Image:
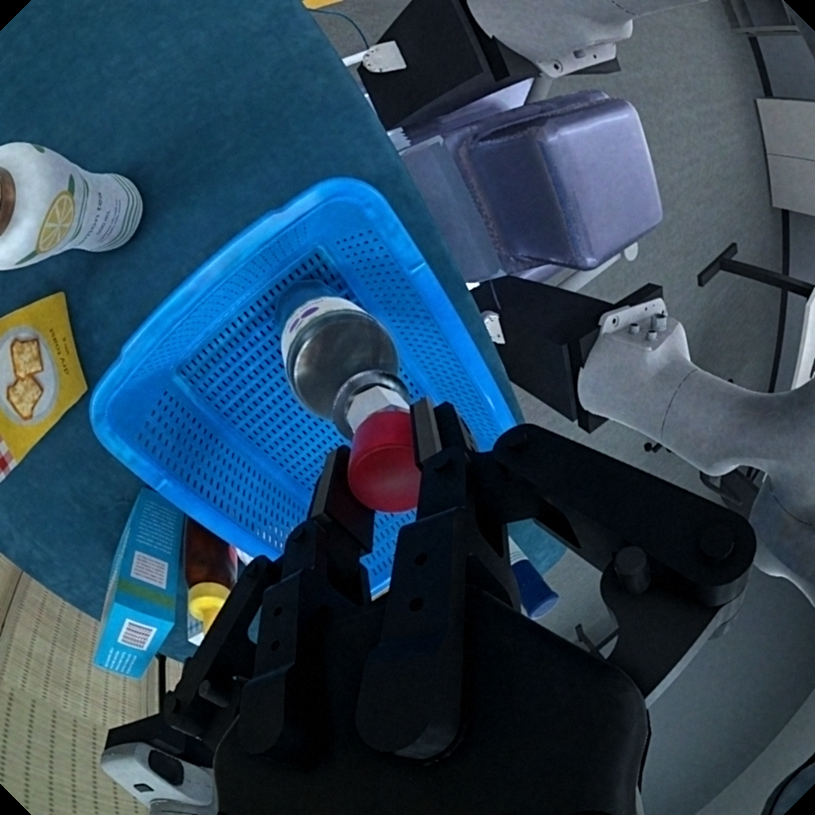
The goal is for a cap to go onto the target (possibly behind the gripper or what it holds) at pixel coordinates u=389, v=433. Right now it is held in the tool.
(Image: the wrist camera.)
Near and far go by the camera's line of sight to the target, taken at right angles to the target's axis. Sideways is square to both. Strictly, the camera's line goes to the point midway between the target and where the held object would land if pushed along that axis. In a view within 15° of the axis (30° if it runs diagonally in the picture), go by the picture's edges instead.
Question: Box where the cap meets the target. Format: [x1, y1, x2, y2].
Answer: [320, 370, 450, 500]
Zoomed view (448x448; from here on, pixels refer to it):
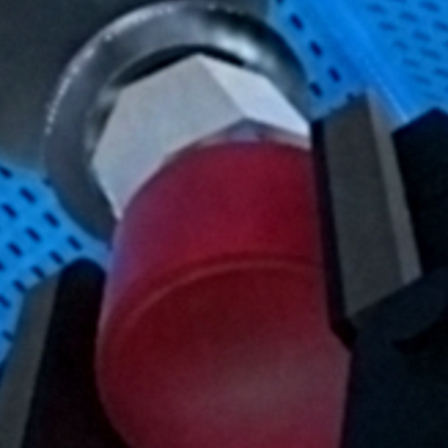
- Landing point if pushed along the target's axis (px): (235, 240)

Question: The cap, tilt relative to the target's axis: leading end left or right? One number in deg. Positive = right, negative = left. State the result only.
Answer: 17
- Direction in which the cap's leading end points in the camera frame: [-0.04, -0.45, 0.89]

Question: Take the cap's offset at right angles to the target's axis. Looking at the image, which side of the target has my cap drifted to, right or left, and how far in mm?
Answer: Left, 1.6 mm

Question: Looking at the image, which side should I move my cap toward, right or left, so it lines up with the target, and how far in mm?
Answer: Right, 1.6 mm
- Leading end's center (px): (251, 264)

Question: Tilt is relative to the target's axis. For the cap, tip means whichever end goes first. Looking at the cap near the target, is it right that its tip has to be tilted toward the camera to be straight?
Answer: Yes

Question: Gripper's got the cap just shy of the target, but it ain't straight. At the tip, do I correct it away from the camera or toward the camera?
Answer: Toward
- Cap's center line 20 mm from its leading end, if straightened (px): (324, 371)
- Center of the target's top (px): (239, 219)

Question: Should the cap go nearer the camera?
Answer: Yes

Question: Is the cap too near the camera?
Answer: No
